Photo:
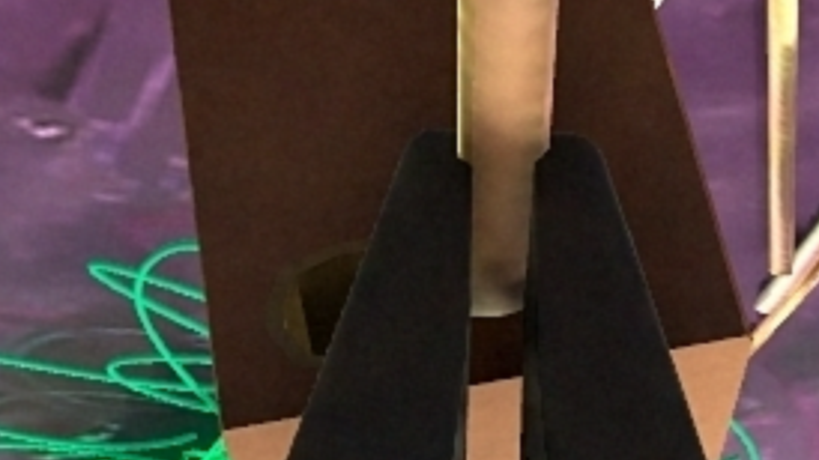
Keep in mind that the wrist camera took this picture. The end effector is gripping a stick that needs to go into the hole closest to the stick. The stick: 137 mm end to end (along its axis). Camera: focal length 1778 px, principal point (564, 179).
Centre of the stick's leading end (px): (498, 295)
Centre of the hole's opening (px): (361, 303)
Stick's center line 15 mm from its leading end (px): (502, 170)
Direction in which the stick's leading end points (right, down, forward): [-0.05, 0.50, 0.87]
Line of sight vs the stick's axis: 26°
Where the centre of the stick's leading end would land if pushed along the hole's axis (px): (498, 322)
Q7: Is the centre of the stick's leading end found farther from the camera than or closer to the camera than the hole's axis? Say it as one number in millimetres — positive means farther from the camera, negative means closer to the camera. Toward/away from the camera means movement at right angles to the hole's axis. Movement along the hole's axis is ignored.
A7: -2.1
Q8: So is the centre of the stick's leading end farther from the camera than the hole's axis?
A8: No
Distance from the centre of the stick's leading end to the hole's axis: 8.7 mm
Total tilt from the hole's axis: 1°
